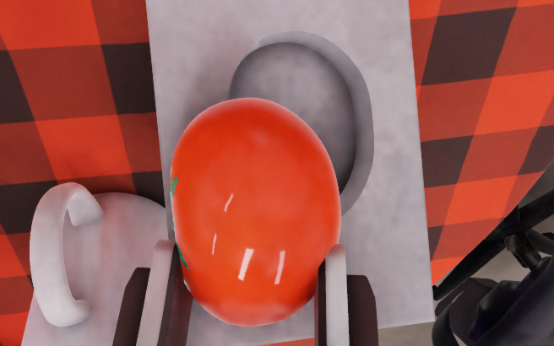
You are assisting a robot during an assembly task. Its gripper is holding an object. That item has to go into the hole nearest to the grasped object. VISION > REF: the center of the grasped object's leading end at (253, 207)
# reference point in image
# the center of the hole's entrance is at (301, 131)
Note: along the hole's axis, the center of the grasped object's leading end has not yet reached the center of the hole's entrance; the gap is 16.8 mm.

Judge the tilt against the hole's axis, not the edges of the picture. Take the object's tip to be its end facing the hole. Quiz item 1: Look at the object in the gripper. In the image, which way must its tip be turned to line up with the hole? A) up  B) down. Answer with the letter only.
B
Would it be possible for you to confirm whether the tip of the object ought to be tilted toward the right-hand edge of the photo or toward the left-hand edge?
It ought to be tilted toward the left-hand edge.
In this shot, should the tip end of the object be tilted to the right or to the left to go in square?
It should be tilted to the left.
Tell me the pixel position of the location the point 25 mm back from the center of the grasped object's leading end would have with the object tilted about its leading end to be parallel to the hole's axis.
(266, 223)
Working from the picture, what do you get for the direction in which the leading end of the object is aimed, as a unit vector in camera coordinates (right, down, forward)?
[-0.07, -0.16, 0.98]
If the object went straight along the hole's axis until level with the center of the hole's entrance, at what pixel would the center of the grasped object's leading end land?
(247, 199)
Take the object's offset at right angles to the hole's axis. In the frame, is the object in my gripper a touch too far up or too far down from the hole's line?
down
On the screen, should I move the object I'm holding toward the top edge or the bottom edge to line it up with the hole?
top
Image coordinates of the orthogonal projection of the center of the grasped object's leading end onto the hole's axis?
(313, 130)
